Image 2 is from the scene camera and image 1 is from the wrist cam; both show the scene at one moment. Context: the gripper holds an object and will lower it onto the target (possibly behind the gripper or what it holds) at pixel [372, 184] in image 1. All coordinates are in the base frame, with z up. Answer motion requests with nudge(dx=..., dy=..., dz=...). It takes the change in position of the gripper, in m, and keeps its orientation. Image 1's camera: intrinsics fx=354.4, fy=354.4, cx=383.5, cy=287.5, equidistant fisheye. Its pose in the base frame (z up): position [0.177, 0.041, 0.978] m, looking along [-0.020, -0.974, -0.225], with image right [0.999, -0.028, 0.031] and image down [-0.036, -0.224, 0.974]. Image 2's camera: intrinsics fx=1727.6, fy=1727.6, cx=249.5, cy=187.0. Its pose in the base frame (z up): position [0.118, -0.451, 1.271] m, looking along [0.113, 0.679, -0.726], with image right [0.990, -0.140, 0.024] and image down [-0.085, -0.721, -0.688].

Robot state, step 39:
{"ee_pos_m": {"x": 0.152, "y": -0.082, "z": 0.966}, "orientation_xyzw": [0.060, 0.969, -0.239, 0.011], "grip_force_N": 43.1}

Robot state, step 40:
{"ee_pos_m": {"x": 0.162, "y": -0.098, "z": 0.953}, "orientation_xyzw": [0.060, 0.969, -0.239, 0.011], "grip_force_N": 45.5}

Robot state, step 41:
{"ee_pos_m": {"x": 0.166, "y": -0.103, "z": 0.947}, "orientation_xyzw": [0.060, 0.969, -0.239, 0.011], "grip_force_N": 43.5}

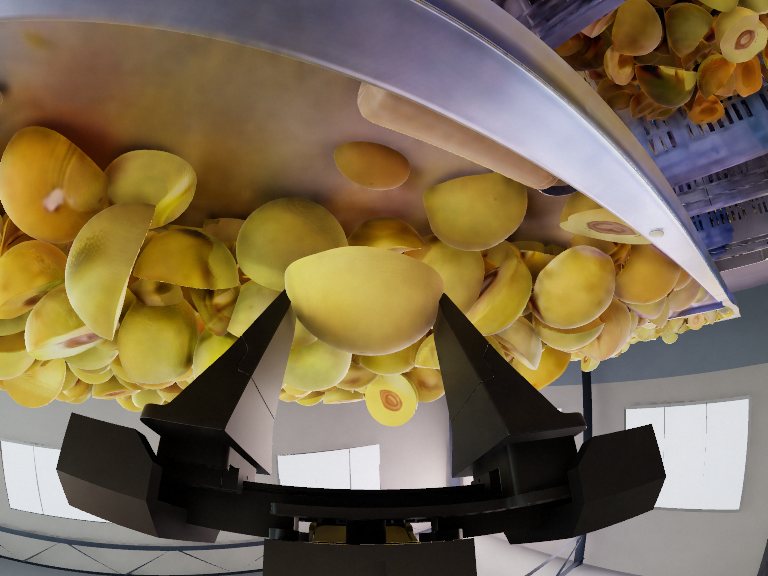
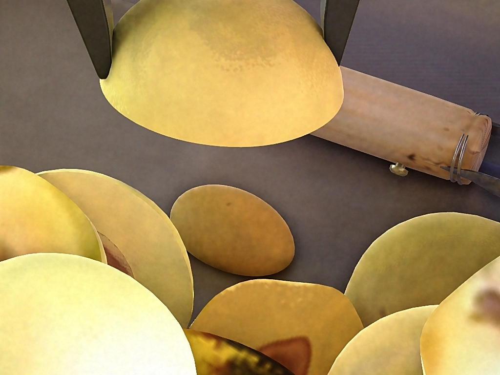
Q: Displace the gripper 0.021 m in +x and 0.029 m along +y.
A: nudge(dx=0.021, dy=0.029, dz=0.000)
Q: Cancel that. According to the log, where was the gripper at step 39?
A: {"x": 0.152, "y": -0.082, "z": 0.966}
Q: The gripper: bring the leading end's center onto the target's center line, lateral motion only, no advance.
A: nudge(dx=0.004, dy=-0.001, dz=0.000)
